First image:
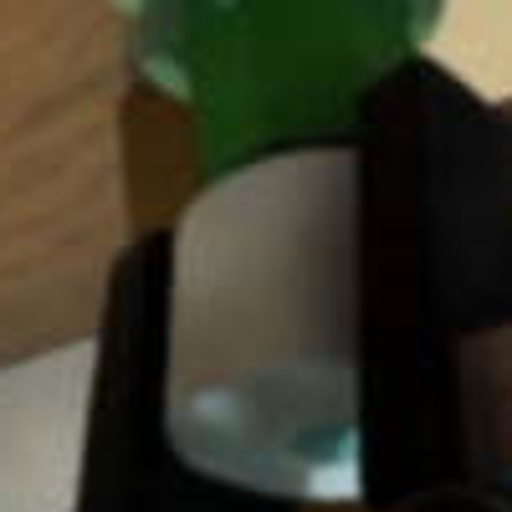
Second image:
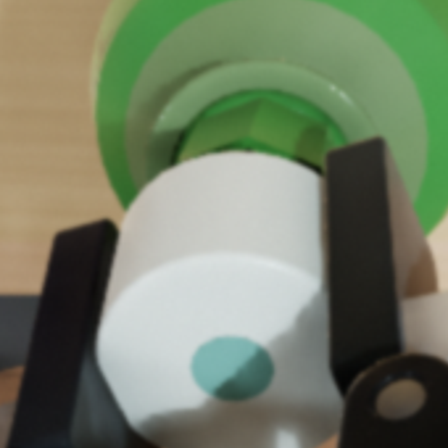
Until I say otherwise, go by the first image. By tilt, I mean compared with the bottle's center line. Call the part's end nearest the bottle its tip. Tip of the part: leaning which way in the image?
Right
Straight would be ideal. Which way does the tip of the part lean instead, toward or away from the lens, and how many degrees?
Away from the lens, 11.9°
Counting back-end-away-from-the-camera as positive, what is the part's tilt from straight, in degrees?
-11.9 degrees
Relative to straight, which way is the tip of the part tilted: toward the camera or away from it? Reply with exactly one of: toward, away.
away
